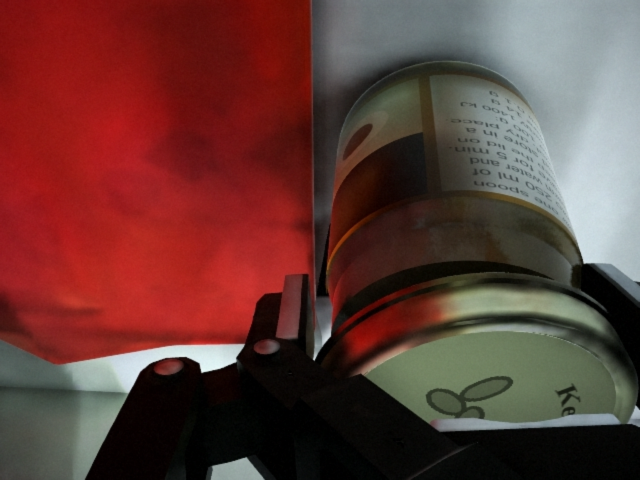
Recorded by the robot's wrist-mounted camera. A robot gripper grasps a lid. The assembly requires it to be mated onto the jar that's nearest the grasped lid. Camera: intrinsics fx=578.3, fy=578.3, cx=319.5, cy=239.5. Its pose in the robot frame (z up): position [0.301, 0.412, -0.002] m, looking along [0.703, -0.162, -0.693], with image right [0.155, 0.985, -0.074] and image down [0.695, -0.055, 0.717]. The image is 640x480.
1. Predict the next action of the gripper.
Swing the lid's back end 7° to the left and 5° away from the viewer, pivoting on its leading end. Shift the lid 4.9 mm away from the viewer. Then slide it straight on.

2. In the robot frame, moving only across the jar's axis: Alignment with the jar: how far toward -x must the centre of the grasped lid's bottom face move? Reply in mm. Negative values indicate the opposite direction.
-4.9

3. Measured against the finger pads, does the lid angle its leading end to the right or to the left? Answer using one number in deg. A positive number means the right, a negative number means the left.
0

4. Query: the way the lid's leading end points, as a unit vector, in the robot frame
[0.10, -0.11, -0.99]

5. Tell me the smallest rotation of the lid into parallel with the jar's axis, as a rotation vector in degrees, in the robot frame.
[6, 6, 0]
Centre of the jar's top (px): (456, 344)
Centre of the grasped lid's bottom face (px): (462, 385)
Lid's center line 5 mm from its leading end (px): (466, 402)
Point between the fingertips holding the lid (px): (437, 288)
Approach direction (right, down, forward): [0.07, -0.72, 0.69]
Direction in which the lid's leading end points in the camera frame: [-0.02, -0.63, 0.77]
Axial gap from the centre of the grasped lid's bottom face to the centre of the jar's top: 15.0 mm
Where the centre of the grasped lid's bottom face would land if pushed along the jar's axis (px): (456, 334)
